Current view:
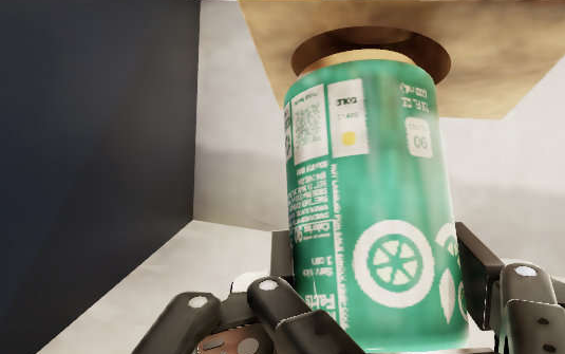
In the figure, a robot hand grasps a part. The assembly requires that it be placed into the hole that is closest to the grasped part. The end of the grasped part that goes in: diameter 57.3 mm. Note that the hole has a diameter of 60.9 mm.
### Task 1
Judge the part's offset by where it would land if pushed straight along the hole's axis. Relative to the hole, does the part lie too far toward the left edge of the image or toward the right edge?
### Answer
It lies too far toward the left edge.

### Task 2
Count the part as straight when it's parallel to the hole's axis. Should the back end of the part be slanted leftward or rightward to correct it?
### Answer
It should be slanted leftward.

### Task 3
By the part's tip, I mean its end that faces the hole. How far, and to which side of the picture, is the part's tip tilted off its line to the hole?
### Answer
8° to the left
